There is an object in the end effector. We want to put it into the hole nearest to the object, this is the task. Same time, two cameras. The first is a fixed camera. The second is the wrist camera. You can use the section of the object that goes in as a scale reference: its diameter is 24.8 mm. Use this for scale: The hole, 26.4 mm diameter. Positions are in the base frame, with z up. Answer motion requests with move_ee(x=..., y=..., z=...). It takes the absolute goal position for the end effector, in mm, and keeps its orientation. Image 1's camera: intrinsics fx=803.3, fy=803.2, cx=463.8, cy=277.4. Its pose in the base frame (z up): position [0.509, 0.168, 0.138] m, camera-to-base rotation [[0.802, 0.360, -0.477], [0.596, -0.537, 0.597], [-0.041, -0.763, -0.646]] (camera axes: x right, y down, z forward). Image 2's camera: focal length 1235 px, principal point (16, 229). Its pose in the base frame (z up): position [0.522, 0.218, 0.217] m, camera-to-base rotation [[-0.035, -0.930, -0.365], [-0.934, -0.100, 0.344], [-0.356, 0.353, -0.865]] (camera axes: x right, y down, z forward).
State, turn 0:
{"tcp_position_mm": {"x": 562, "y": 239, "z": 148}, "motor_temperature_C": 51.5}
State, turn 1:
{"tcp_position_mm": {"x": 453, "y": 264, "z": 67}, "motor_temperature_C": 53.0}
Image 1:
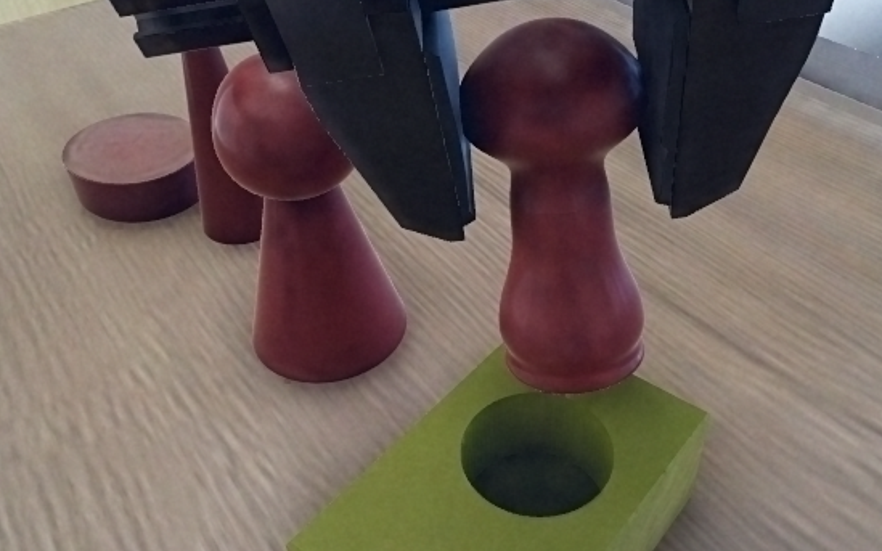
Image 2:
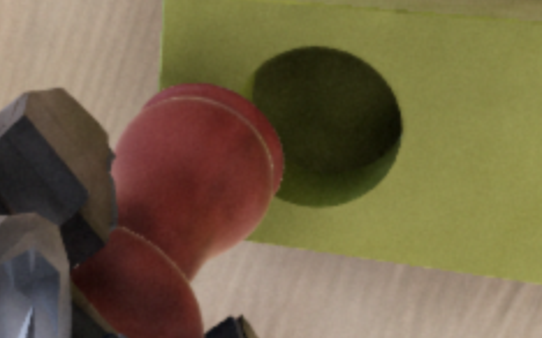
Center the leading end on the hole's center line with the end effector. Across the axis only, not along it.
move_ee(x=455, y=249, z=67)

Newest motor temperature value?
53.0 C

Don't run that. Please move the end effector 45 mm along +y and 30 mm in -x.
move_ee(x=423, y=309, z=67)
